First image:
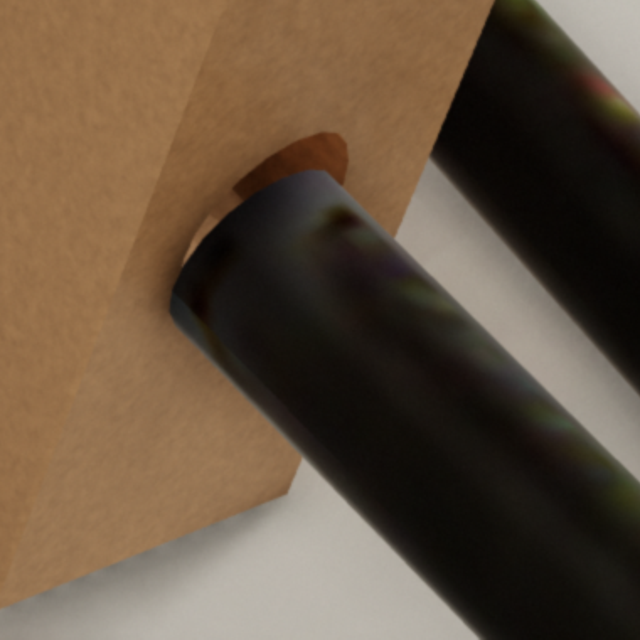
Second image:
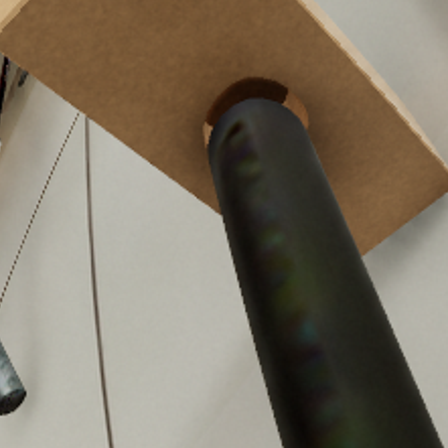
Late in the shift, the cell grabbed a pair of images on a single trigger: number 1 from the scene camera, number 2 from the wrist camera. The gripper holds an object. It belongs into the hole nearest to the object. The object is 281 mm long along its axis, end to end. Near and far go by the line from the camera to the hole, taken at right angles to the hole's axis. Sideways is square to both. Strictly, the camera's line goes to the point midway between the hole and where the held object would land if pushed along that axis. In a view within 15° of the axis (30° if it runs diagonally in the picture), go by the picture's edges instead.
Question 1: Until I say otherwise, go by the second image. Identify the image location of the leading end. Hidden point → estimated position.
(255, 143)
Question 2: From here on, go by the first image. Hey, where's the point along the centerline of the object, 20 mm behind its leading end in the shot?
(398, 396)
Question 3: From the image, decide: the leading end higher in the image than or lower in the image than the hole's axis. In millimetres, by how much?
3 mm lower
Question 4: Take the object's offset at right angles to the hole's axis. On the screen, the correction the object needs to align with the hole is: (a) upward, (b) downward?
(a) upward
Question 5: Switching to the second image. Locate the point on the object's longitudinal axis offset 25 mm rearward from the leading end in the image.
(286, 236)
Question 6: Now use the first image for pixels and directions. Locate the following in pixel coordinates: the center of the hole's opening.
(267, 218)
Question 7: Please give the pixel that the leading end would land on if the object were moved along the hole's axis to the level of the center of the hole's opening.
(245, 242)
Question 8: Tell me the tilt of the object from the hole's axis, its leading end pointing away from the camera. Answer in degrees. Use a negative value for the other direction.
+1
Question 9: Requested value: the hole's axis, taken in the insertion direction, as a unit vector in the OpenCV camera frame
[-0.65, -0.62, 0.43]
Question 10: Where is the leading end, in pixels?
(253, 250)
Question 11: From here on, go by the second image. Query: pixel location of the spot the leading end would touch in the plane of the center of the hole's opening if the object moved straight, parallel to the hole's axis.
(254, 139)
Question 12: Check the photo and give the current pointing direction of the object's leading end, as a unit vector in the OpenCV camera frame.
[-0.30, -0.72, 0.63]
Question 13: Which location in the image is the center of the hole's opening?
(254, 126)
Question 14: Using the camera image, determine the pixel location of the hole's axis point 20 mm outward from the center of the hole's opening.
(281, 195)
